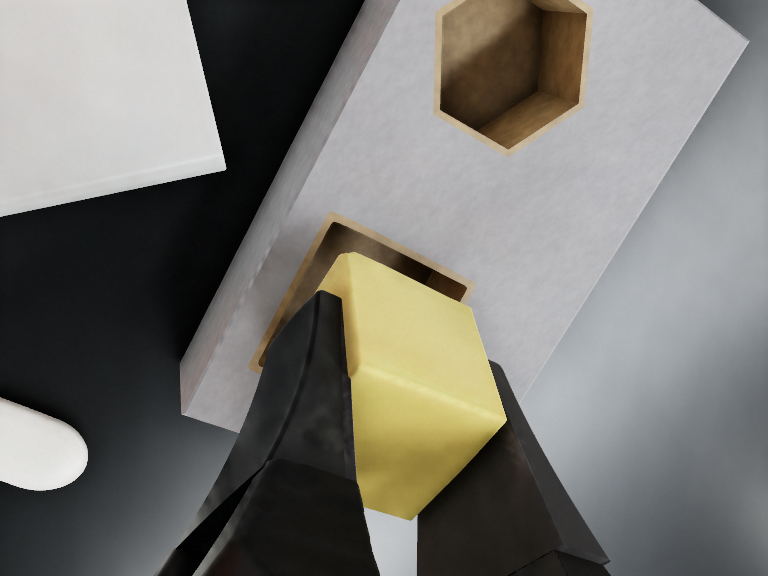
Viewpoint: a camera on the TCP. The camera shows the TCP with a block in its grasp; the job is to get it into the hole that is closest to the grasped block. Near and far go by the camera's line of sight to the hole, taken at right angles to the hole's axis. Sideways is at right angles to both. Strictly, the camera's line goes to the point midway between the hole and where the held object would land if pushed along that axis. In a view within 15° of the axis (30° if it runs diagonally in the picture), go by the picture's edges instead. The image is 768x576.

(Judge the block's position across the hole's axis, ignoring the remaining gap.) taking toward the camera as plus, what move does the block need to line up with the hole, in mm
-0.9 mm
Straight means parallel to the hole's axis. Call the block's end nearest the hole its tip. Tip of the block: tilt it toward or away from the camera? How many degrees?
Away, 10°
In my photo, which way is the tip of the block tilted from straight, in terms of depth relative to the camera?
Toward the camera
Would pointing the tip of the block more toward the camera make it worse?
Yes
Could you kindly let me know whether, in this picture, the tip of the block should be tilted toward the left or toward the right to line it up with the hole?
The tip should be tilted toward the left.
